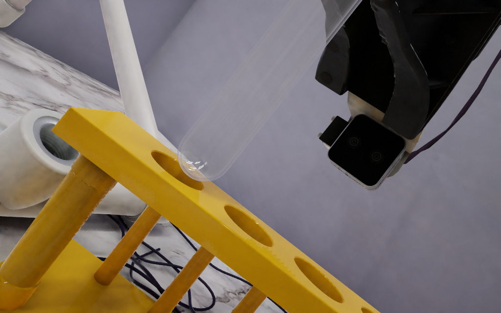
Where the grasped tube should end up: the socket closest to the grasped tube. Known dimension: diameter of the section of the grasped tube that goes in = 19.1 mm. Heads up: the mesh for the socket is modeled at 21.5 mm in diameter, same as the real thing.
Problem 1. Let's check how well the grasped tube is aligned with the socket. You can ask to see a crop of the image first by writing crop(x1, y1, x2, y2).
crop(50, 20, 300, 270)
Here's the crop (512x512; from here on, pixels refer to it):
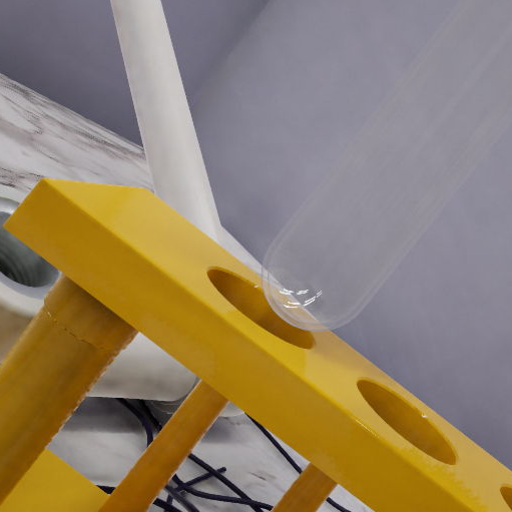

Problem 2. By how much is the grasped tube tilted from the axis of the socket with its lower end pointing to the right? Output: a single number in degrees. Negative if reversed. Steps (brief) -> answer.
Lower end at (284,318)
50 mm back along its center line: (462,90)
If it were straight, that would be at (462,89)
The difference has a component of 1.0 px to the right
At about 5.92 px/mm, that's 1.0 / 5.92 = 0.2 mm
Its top leans asin(0.2 / 50) = 0° that way
Answer: 0

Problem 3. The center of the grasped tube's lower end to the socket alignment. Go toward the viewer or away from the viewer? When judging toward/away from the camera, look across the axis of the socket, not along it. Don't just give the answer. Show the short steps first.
Lower end at (284,318), socket at (262,307)
Gap along the axis ≈ 0.4 mm
Pushed straight in, it lands at (282,320)
Its miss has a component of 1.6 px away from the viewer
Scale that way ≈ 1.38 px/mm
Offset = 1.6 / 1.38 = 1.2 mm
Answer: toward

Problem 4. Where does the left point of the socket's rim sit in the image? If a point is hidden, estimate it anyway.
(210,268)

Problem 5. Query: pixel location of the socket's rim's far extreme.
(272,296)

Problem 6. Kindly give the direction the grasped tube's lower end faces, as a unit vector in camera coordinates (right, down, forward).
[-0.62, 0.78, 0.07]
